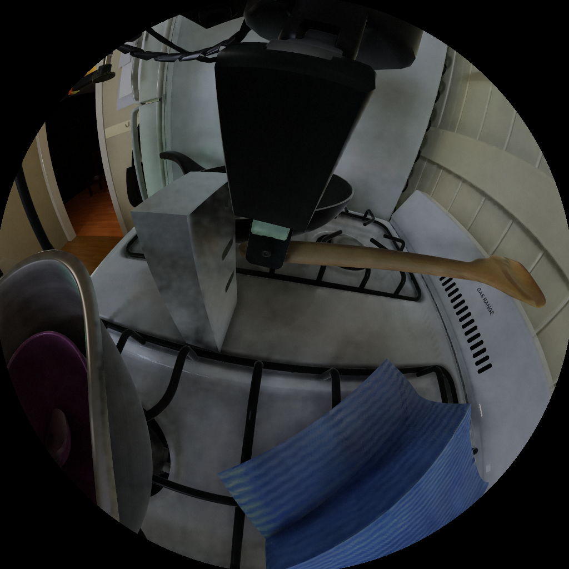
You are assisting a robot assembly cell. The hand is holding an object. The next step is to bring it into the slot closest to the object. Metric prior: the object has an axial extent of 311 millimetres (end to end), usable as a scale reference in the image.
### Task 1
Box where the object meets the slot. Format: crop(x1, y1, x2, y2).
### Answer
crop(200, 160, 370, 330)
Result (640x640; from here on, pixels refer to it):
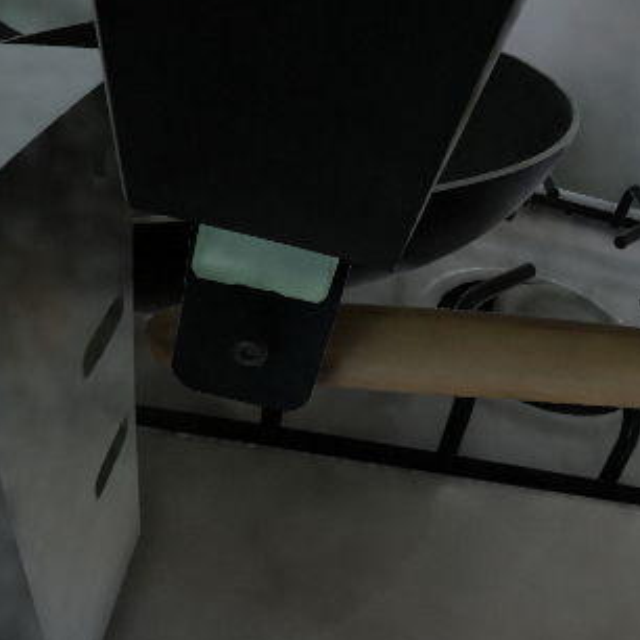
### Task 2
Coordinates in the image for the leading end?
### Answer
[149, 334]
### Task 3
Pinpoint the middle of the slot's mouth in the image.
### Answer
[104, 333]
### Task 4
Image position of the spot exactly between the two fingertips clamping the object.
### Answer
[257, 341]
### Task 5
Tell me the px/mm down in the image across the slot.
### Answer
5.5
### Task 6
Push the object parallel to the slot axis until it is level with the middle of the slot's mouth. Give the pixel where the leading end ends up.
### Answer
[103, 326]
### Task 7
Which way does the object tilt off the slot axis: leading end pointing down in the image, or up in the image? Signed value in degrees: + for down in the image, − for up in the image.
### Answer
+8
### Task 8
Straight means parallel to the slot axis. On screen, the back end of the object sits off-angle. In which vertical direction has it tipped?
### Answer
Up
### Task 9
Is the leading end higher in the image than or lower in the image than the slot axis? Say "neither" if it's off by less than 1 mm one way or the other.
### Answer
Higher
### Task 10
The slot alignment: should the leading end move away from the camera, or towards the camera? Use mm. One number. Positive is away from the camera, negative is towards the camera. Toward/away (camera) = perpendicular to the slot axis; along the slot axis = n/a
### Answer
+1.2
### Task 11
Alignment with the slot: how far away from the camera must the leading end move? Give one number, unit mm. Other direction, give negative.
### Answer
+1.2
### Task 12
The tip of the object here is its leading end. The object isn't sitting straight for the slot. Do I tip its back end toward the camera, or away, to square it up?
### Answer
Away
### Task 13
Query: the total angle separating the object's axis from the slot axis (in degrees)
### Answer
11°
